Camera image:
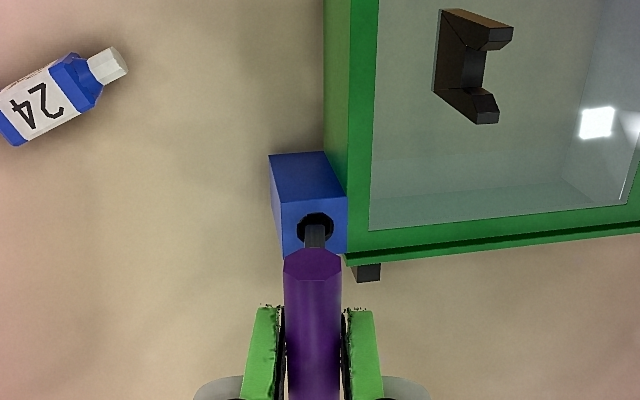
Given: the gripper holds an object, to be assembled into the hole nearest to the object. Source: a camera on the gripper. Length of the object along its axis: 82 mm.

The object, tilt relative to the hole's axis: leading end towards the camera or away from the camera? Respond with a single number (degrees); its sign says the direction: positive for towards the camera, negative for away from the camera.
-3.9
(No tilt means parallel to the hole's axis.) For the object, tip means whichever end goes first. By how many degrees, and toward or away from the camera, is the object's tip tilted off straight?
3.9 degrees, away from the camera.
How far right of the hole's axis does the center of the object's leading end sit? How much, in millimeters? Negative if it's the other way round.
-0.3
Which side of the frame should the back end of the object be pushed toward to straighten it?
Right
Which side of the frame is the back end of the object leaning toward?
Left
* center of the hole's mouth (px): [315, 229]
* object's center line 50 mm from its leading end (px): [314, 308]
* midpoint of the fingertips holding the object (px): [313, 340]
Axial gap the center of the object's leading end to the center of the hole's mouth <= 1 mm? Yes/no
yes
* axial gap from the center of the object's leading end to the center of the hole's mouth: 1.0 mm
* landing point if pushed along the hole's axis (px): [314, 229]
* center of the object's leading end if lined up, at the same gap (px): [315, 230]
